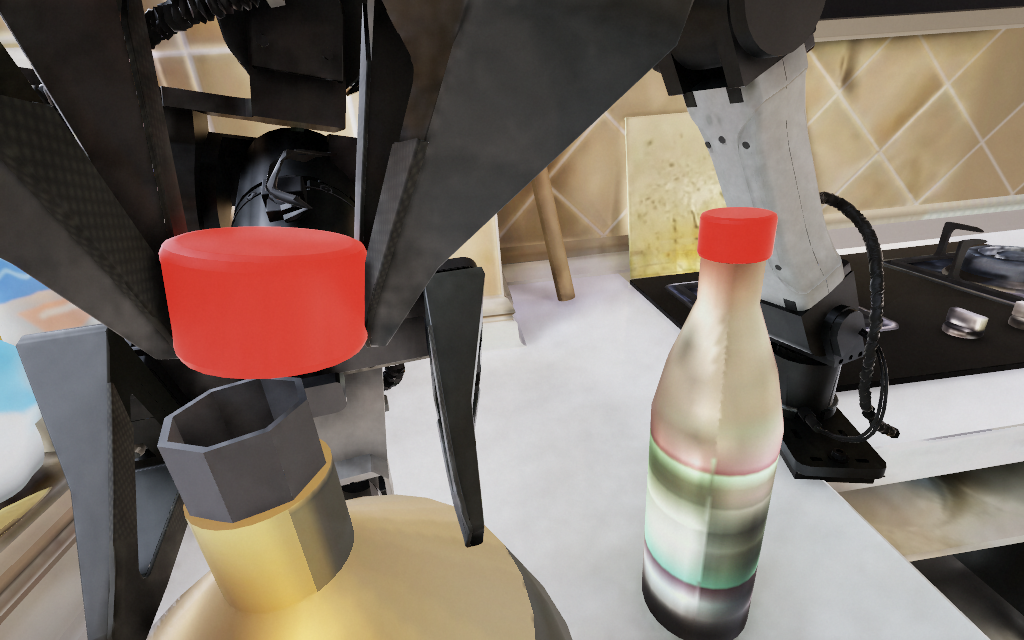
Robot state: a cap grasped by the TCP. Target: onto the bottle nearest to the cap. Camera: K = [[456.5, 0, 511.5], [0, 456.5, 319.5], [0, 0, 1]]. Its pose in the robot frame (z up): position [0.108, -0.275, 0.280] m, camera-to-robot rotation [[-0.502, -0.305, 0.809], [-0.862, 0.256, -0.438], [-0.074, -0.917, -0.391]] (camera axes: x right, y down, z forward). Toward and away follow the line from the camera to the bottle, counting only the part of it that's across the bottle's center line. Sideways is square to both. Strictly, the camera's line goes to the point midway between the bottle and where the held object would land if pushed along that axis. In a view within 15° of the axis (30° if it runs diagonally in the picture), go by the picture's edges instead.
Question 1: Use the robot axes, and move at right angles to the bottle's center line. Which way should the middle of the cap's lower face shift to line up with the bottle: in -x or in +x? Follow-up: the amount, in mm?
+x, 3.2 mm

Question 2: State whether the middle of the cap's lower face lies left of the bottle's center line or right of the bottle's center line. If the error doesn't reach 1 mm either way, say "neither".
right

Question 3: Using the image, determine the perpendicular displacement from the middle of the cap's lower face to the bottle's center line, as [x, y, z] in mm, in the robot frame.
[3.2, 10.4, 0.0]

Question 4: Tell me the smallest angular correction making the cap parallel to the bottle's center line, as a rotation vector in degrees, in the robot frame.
[-10, 1, 0]

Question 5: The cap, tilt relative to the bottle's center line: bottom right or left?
left

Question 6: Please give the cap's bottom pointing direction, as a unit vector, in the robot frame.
[0.02, 0.18, -0.98]
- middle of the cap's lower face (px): [279, 344]
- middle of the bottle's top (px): [236, 408]
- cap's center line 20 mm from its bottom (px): [271, 239]
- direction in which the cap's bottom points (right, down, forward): [-0.09, 0.94, 0.32]
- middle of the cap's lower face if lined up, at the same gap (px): [217, 354]
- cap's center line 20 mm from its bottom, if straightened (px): [247, 240]
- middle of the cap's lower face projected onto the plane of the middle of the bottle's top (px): [295, 398]
